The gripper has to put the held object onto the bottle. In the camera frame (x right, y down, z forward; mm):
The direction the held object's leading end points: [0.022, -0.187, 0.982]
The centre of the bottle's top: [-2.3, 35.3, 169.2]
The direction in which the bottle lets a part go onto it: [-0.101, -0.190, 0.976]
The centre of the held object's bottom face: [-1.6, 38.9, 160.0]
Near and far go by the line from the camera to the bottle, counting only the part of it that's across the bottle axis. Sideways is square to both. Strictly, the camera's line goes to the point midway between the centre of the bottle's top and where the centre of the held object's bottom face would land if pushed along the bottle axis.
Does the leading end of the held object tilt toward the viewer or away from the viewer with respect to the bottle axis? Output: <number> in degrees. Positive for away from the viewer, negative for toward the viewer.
2
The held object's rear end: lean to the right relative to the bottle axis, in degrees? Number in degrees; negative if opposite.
-7
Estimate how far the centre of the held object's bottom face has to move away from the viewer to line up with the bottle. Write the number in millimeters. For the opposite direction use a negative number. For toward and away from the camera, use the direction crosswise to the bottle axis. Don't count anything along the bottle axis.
-2
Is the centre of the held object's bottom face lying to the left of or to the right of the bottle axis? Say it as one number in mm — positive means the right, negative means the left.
-1
